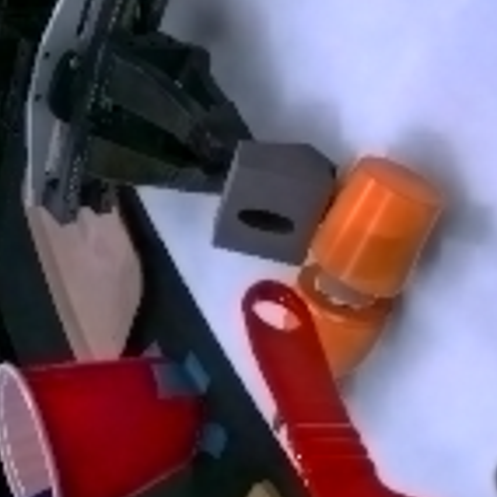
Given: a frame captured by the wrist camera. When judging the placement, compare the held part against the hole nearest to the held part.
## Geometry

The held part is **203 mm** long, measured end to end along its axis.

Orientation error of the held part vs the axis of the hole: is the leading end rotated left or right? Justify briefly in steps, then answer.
Leading end at [264, 286]
50 mm back along its center line: [313, 397]
If it were straight, that would be at [269, 396]
The difference has a component of 44.8 px right
At about 3.69 px/mm, that's 44.8 / 3.69 = 12.1 mm
Its tail end leans asin(12.1 / 50) = 14° that way, so its leading end points left
=> Left

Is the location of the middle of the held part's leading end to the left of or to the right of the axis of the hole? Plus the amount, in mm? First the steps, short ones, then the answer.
Leading end at [264, 286], hole at [267, 221]
Gap along the axis ≈ 47.6 mm
Pushed straight in, it lands at [263, 213]
Its miss has a component of 3.4 px left
Scale that way ≈ 2.59 px/mm
Offset = 3.4 / 2.59 = 1.3 mm
=> 1.3 mm left

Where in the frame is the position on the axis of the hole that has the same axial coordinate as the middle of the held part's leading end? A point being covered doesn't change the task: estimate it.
[268, 294]
